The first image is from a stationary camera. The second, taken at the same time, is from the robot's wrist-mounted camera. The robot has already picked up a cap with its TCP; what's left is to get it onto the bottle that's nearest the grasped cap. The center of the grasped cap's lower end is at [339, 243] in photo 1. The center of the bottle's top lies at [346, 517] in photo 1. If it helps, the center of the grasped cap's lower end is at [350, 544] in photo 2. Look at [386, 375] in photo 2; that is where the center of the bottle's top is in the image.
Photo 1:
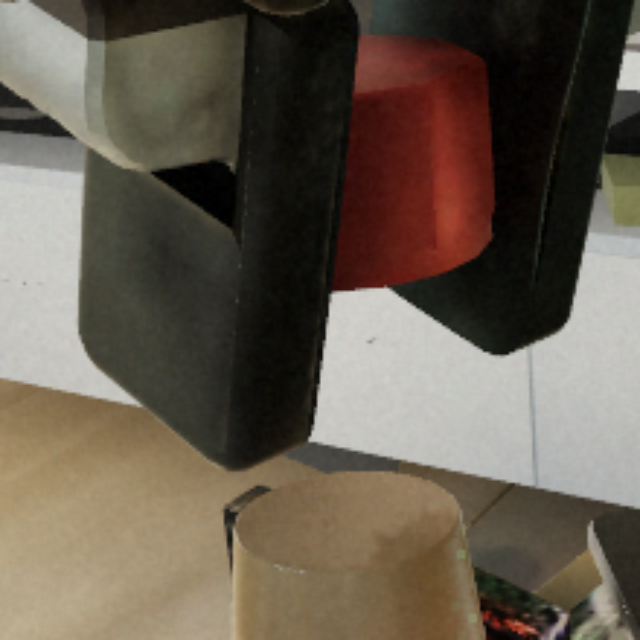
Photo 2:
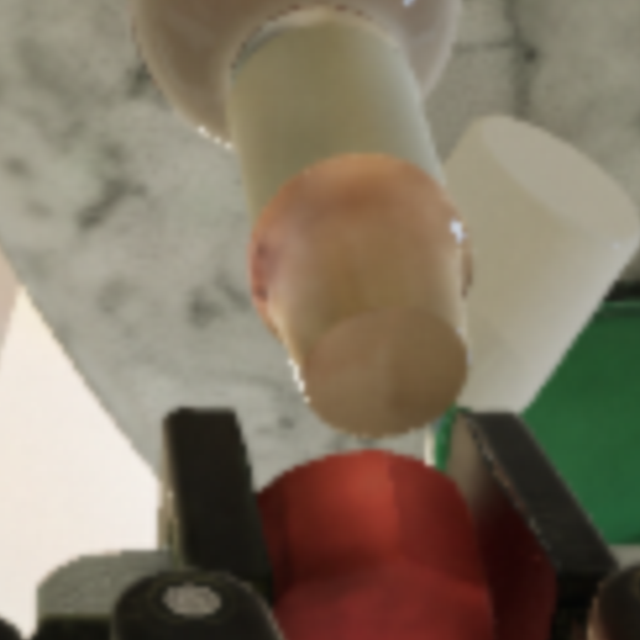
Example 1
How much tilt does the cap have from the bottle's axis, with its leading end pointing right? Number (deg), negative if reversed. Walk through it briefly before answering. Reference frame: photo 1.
Leading end at [339, 243]
10 mm back along its center line: [329, 122]
If it were straight, that would be at [330, 122]
The difference has a component of 0.5 px left
At about 12.72 px/mm, that's 0.5 / 12.72 = 0.0 mm
Its rear end leans asin(0.0 / 10) = 0° that way
Answer: 0
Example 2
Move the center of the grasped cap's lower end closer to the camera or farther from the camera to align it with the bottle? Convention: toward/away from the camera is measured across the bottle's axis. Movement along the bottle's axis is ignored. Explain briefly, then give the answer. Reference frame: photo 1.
Photo 1: leading end at [339, 243], bottle at [346, 517]
Photo 2: leading end at [350, 544], bottle at [386, 375]
Let g be the gap along the axis, d the offset away from photo 1's camera, and s the offset to the right in photo 1
s ≈ 1.2 mm
In photo 1 it looks 21.6 mm out along the axis: 0.9 g + 0.43 d = 21.6
In photo 2 it looks -6.9 mm across the axis (right is positive): -0.85 d - 0.53 s = -6.9
Solving: g = 20.5 mm, d = 7.4 mm
Answer: Closer
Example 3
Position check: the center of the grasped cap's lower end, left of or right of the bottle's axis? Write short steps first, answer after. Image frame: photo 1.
Leading end at [339, 243], bottle at [346, 517]
Gap along the axis ≈ 20.5 mm
Pushed straight on, it lands at [358, 477]
Its miss has a component of 14.8 px right
Scale that way ≈ 12.31 px/mm
Offset = 14.8 / 12.31 = 1.2 mm
Answer: Right
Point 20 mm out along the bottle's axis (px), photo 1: [327, 278]
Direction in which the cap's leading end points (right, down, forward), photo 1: [0.07, 0.96, 0.28]
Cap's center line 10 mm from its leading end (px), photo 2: [363, 619]
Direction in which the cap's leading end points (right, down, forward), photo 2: [0.01, -0.55, 0.84]
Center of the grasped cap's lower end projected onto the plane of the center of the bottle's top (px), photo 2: [328, 409]
